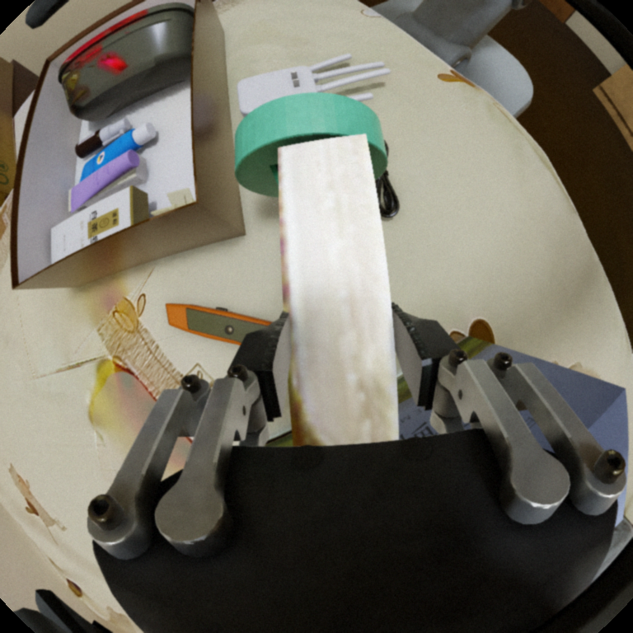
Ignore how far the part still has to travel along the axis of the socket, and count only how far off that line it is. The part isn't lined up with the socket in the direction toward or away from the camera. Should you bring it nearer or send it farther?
Farther
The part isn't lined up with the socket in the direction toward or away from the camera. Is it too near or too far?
Too near
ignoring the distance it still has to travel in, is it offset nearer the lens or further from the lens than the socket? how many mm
nearer the lens, 33.3 mm
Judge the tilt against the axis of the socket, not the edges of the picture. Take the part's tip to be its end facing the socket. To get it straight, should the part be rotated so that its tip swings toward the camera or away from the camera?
Toward the camera
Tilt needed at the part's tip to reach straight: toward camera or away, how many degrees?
Toward, 9°
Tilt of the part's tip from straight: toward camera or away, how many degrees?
Away, 9°
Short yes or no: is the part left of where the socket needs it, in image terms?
No
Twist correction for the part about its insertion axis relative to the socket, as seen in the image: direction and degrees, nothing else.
clockwise 8°
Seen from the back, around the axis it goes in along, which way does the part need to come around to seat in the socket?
Clockwise
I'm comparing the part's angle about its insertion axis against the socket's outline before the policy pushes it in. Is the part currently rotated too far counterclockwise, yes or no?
Yes.
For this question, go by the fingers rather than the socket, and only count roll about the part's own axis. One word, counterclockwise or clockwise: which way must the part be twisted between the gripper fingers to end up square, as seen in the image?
clockwise
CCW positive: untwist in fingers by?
-8°
